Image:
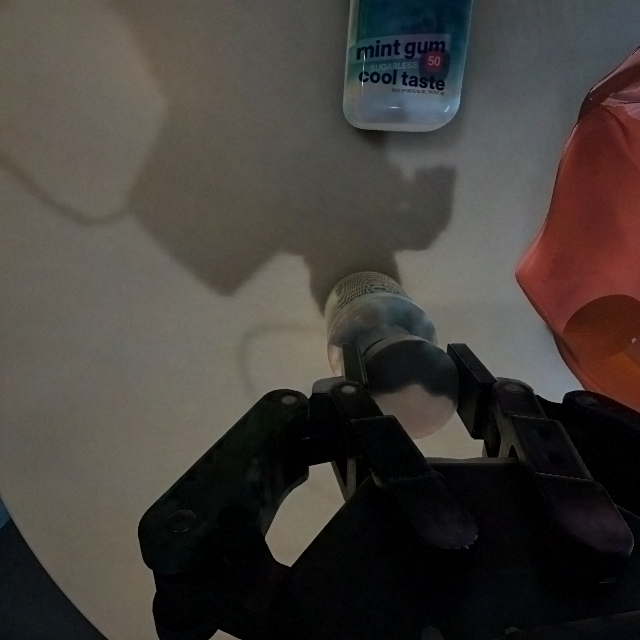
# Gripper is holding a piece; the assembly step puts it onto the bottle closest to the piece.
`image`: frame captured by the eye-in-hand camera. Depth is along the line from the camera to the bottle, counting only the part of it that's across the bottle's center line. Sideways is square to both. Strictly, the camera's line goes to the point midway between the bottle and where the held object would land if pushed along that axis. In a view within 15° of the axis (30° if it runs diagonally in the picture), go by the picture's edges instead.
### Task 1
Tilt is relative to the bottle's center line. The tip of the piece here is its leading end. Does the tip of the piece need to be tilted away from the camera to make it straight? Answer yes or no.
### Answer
no
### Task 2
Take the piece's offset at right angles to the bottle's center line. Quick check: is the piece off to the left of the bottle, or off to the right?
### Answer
It's off to the right.
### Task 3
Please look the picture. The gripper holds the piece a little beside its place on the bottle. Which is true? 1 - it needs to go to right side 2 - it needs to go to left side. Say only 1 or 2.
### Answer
2
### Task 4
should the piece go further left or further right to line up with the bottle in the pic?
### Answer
further left
